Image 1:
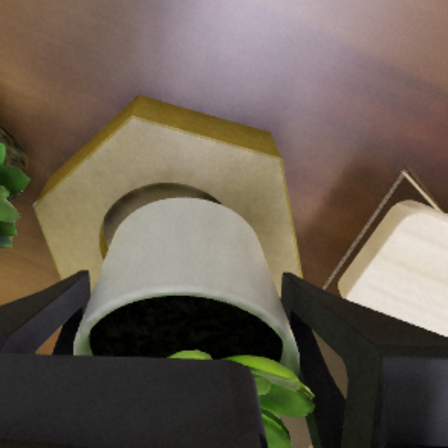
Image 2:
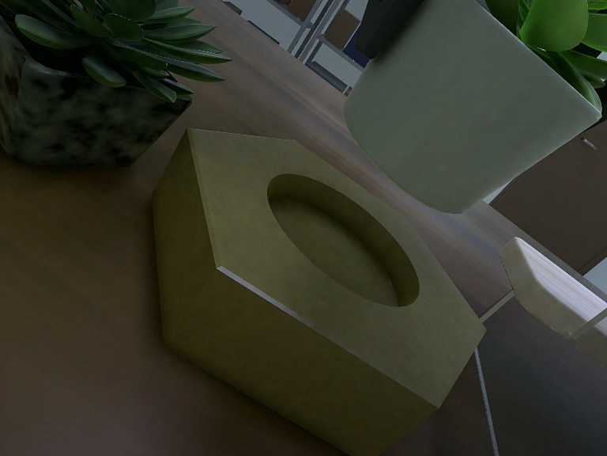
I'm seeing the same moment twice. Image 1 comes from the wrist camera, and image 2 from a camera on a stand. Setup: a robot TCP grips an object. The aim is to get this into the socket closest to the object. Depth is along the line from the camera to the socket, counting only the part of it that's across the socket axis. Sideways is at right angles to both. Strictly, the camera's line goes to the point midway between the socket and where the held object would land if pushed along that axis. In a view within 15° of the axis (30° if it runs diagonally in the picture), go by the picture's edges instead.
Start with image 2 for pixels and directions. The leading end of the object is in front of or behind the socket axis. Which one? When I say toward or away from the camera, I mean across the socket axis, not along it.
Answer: Behind
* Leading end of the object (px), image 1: (185, 254)
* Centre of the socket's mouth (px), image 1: (168, 245)
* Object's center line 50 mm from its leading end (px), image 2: (513, 40)
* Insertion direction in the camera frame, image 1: [0.09, -0.37, 0.92]
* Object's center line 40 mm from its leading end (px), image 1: (184, 339)
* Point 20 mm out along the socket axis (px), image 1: (166, 271)
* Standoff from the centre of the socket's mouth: 0.031 m
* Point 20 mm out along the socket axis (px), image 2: (380, 192)
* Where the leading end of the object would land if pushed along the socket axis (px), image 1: (185, 214)
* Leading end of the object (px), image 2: (403, 156)
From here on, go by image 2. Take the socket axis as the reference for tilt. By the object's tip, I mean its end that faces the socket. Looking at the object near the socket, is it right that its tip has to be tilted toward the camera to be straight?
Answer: Yes
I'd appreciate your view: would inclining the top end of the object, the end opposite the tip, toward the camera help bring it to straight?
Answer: No
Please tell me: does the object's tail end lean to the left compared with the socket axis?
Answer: No
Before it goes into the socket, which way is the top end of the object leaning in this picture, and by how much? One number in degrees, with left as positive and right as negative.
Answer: -4.0°
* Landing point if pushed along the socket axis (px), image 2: (354, 216)
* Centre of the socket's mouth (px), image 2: (346, 233)
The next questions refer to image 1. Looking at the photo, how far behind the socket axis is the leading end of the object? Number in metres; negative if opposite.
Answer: -0.018
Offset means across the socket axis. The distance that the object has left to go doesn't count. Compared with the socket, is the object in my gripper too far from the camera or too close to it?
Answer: It's too close to the camera.
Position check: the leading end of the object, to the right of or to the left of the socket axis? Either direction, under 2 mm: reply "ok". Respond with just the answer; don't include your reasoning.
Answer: Right
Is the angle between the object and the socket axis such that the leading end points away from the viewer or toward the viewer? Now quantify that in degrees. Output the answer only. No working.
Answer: Toward, 7.5°
